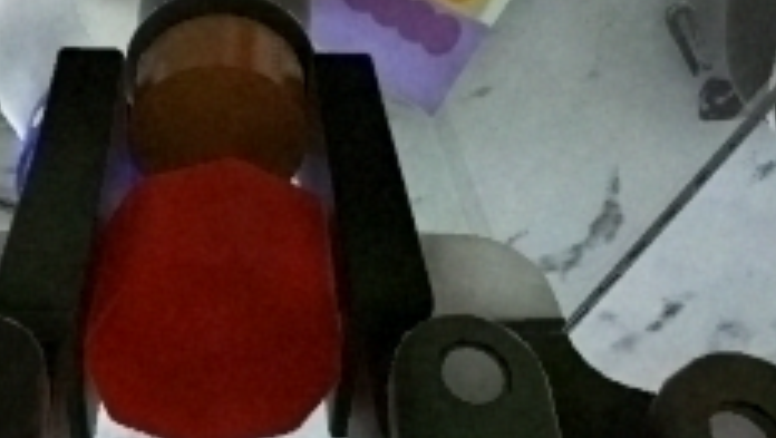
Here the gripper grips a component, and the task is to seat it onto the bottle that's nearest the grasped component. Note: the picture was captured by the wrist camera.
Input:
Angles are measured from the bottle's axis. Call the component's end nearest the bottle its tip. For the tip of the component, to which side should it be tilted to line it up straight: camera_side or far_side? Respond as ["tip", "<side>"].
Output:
["tip", "camera_side"]
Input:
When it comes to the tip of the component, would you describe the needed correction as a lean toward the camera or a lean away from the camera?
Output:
Toward
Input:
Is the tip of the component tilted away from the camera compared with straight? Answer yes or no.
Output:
yes
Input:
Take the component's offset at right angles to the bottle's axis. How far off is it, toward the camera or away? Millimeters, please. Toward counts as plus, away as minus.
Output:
-4.8 mm
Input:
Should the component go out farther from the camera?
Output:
No
